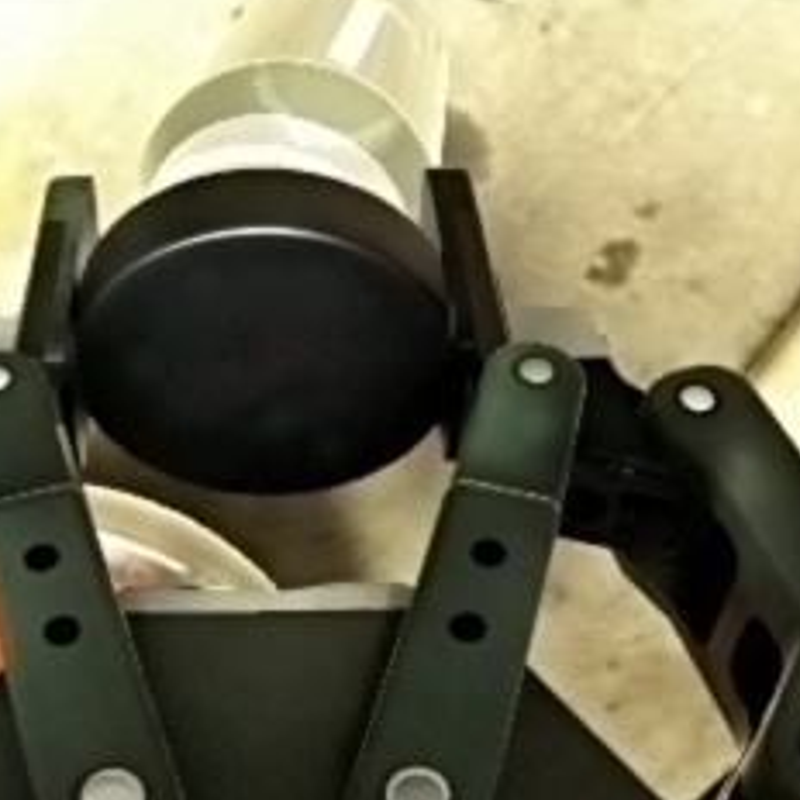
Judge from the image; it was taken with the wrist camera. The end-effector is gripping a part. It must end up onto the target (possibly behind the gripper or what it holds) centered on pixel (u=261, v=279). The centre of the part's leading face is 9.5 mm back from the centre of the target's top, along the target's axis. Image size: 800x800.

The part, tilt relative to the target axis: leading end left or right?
left

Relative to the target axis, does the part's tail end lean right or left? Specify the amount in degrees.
right, 12°

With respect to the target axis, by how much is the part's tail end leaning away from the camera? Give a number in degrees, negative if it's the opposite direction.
13

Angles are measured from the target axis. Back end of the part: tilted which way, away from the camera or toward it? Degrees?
Away from the camera, 13°
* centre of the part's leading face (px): (265,315)
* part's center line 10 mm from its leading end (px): (264,369)
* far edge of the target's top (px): (220,395)
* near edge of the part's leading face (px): (326,174)
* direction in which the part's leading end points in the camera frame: [0.06, -0.66, 0.75]
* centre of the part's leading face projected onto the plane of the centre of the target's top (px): (276,283)
